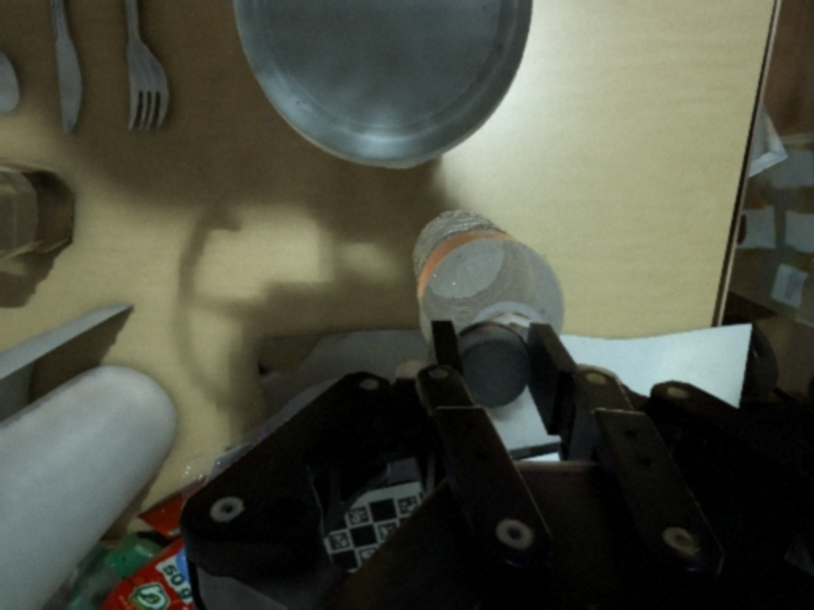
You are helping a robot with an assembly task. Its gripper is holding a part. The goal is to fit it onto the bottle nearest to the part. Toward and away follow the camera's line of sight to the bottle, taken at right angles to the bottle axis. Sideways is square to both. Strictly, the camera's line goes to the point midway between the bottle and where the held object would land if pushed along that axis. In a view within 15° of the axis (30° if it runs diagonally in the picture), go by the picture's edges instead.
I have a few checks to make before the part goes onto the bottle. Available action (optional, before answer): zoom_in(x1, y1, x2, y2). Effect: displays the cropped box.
zoom_in(410, 240, 630, 460)
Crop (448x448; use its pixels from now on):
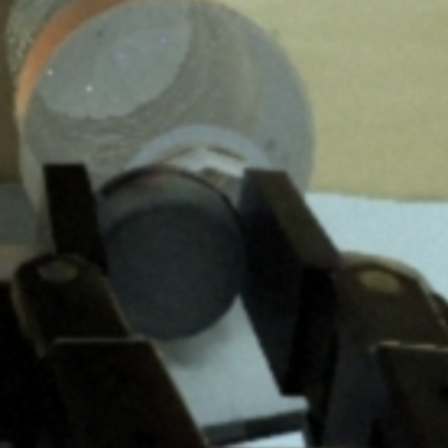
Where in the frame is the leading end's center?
(157, 246)
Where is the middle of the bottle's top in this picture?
(208, 224)
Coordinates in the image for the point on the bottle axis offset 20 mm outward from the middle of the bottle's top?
(234, 270)
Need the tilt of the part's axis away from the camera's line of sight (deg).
23 degrees
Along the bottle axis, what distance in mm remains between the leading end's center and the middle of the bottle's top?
4 mm
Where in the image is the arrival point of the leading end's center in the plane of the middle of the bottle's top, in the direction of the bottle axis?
(153, 238)
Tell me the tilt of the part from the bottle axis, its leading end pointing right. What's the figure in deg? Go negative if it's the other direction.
-1
